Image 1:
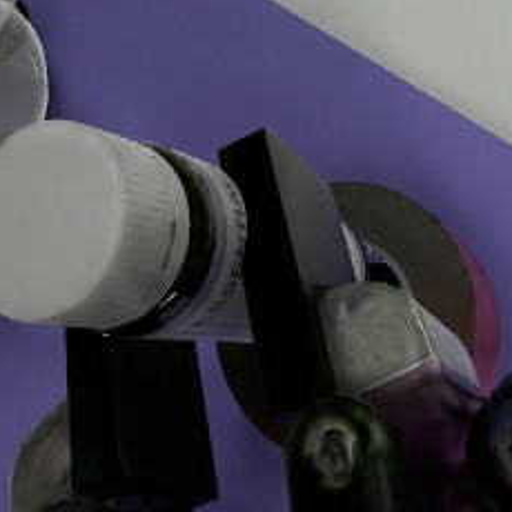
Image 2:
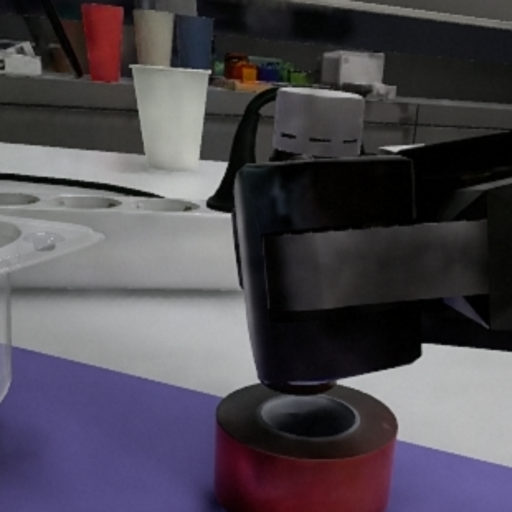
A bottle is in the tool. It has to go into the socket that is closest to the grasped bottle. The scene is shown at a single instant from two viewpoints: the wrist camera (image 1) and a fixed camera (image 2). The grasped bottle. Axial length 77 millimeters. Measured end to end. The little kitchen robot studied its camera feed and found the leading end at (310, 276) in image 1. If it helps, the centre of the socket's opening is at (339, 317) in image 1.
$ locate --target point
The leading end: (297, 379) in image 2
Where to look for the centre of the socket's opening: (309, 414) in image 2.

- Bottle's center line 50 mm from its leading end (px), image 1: (168, 245)
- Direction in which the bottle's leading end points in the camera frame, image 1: [0.40, 0.27, 0.88]
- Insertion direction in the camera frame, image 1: [0.40, 0.32, 0.86]
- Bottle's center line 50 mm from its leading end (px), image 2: (311, 204)
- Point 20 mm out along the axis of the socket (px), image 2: (314, 349)
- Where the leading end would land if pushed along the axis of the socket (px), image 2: (295, 405)
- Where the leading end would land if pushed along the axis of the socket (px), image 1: (326, 281)
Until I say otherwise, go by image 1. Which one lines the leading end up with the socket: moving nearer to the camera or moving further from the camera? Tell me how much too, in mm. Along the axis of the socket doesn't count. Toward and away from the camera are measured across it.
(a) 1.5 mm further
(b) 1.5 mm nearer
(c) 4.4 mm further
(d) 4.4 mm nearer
d
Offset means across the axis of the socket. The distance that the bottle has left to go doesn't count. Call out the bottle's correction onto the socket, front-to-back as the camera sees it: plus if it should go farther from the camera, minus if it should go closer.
-4.4 mm
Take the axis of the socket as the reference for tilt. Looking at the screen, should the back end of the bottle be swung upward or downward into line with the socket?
upward
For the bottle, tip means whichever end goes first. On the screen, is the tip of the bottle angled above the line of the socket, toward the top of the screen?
Yes
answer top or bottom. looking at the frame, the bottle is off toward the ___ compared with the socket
top
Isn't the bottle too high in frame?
Yes
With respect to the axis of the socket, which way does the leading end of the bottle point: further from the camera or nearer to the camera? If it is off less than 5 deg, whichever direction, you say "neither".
neither
